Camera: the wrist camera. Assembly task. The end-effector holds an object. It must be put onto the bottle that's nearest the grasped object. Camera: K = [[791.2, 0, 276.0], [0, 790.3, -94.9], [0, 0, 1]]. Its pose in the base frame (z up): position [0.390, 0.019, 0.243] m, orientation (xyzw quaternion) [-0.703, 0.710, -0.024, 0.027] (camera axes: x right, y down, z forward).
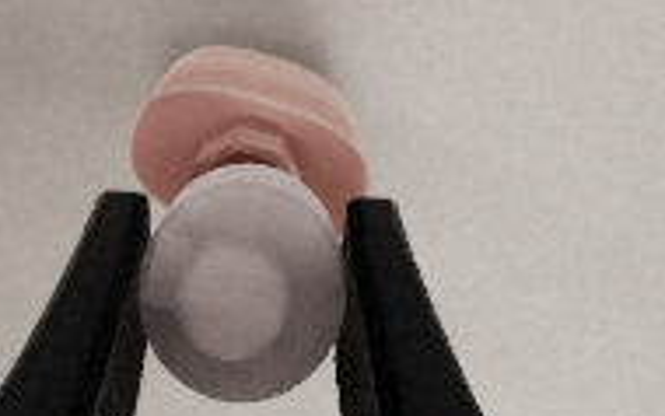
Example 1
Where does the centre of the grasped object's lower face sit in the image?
[246, 257]

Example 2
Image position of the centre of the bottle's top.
[242, 202]

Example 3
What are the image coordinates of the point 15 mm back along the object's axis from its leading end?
[241, 294]

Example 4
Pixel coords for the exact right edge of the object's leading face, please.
[338, 270]

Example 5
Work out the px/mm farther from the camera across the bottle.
6.1

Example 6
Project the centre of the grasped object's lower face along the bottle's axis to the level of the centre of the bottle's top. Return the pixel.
[252, 205]

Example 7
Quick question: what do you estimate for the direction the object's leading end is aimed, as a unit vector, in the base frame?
[-0.07, 0.00, -1.00]

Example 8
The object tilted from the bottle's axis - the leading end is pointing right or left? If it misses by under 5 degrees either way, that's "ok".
ok

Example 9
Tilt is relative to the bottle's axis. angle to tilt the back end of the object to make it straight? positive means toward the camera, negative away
-4°

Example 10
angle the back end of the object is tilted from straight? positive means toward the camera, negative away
+4°
